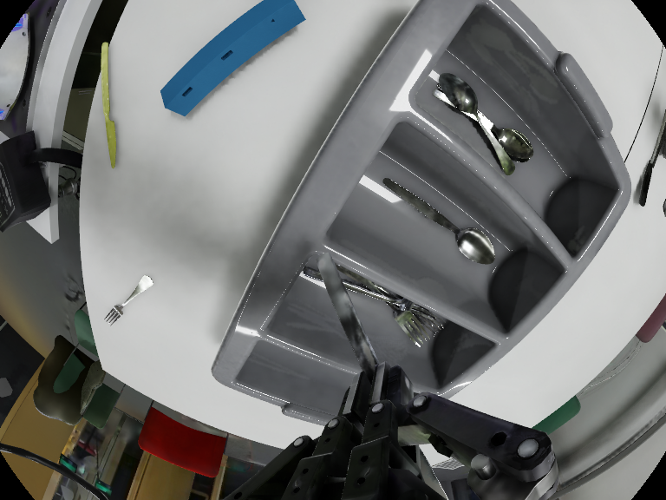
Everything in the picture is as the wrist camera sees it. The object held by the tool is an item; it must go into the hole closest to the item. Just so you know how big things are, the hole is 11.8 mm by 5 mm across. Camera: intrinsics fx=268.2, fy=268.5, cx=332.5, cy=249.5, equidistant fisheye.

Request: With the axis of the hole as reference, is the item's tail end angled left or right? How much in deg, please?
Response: left, 4°
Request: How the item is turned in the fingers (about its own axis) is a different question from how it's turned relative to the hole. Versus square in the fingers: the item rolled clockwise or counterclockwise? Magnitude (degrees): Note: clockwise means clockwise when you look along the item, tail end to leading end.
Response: Can't tell exactly from this view: probably between 20° clockwise and 8° counterclockwise. A closer look or another angle would help.
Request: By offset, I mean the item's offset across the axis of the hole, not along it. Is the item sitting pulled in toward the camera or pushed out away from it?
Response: Pushed out away from the camera, 4.5 mm.
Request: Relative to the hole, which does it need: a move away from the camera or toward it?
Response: toward
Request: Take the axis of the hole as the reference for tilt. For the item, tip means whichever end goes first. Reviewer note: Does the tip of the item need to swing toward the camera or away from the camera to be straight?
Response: The tip needs to swing 20° toward the camera.
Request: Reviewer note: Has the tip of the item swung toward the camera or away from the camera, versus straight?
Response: The tip has swung 20° away from the camera.
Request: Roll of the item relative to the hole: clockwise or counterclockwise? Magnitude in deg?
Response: Can't tell exactly from this view: somewhere between 15° clockwise and 12° counterclockwise. A closer look or another angle would help.
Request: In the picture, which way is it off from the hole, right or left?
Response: left
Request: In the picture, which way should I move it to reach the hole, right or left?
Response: right
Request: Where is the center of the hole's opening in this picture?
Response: (227, 55)
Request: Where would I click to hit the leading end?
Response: (322, 255)
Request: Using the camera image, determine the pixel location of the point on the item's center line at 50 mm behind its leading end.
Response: (354, 327)
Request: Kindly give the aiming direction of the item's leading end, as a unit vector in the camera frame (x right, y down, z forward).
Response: [-0.39, -0.83, 0.41]
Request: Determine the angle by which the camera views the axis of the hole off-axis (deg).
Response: 38°
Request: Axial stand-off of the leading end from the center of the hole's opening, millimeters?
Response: 196.9 mm
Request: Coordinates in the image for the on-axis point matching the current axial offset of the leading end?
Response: (335, 247)
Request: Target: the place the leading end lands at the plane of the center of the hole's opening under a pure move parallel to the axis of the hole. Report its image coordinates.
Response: (219, 63)
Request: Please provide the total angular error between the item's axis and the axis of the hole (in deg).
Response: 20°
